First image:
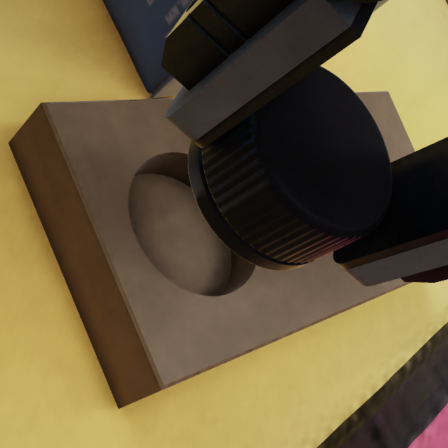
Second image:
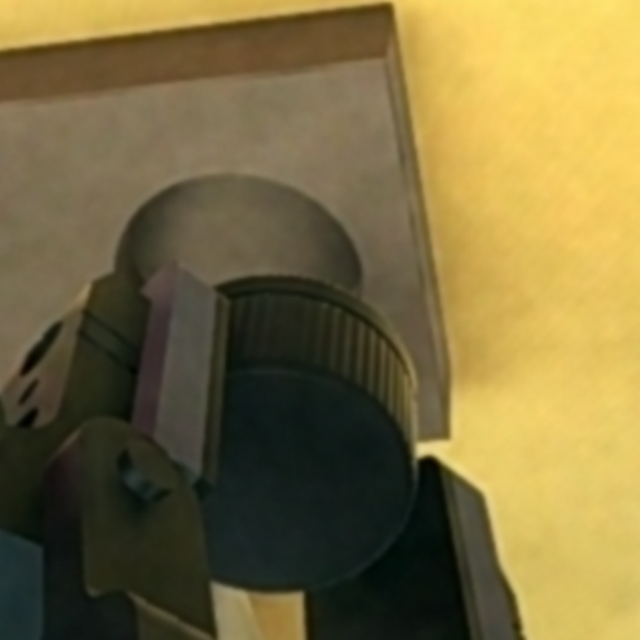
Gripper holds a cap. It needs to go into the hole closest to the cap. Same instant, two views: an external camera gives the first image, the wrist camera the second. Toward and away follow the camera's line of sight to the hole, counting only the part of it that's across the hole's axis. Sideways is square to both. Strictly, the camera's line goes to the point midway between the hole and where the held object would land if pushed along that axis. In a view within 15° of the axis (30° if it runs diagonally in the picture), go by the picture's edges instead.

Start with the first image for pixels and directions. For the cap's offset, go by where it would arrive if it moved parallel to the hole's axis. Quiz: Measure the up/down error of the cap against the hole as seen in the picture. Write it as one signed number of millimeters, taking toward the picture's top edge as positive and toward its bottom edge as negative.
-1 mm
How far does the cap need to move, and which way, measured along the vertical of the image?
1 mm toward the top
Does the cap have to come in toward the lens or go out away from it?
out
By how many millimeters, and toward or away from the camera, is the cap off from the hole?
10 mm toward the camera.
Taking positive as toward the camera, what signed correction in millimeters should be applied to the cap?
-10 mm
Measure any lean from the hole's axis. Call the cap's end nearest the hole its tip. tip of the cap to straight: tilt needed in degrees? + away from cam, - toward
-3°
